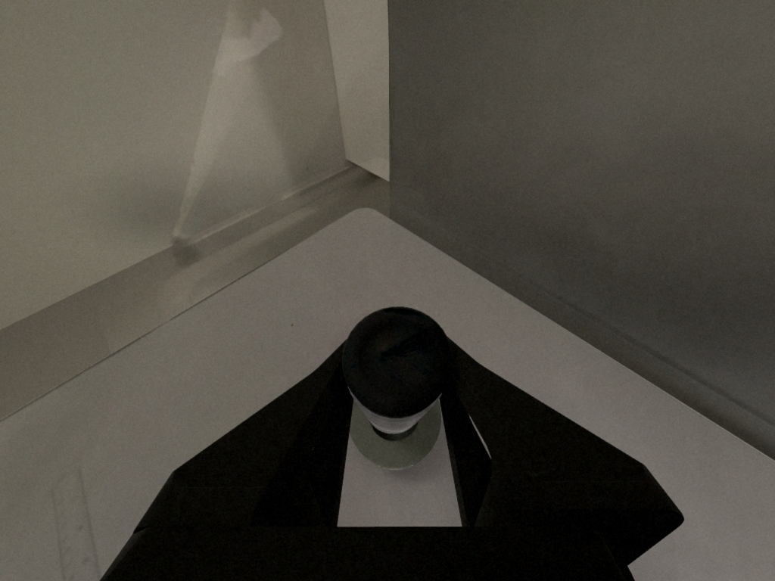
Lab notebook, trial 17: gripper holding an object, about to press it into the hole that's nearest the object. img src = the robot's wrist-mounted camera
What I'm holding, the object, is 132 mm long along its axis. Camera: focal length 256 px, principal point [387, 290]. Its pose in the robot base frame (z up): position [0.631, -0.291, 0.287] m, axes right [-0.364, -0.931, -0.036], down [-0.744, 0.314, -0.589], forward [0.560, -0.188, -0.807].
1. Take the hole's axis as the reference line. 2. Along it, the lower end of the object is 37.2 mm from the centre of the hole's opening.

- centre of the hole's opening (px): [394, 412]
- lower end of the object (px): [393, 402]
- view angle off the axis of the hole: 11°
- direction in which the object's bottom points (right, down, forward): [0.05, 0.49, 0.87]
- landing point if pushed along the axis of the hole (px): [393, 412]
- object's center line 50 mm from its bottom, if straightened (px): [391, 382]
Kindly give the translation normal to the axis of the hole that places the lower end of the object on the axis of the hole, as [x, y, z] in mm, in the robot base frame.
[0.3, -0.3, 0.0]
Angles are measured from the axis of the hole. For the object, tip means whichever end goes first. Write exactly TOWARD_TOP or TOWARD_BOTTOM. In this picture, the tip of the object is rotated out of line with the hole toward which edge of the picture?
TOWARD_TOP
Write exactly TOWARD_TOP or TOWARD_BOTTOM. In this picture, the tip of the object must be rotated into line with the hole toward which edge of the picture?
TOWARD_BOTTOM
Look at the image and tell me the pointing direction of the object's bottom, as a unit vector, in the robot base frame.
[0.10, -0.05, -0.99]
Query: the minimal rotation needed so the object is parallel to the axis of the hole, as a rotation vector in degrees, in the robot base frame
[3, 6, 0]
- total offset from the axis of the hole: 0.4 mm
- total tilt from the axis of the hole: 7°
